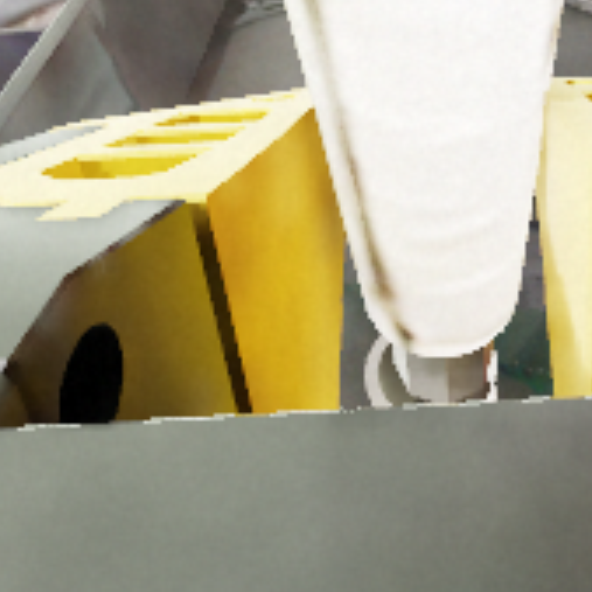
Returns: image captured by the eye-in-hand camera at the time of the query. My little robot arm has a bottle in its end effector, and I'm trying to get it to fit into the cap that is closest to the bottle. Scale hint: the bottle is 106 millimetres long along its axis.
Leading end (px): (444, 358)
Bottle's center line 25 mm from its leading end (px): (440, 278)
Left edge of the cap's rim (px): (377, 377)
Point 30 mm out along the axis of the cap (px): (412, 257)
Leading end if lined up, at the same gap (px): (429, 360)
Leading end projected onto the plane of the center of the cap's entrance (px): (445, 364)
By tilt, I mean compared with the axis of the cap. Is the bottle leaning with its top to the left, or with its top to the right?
Top to the right
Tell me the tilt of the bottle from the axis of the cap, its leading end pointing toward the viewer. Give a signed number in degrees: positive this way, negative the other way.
-6
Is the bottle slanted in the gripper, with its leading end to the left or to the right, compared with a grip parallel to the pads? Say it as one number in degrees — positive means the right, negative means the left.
-1
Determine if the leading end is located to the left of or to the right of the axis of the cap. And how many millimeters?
3 mm right
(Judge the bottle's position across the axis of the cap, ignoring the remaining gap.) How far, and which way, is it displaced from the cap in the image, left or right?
3 mm right
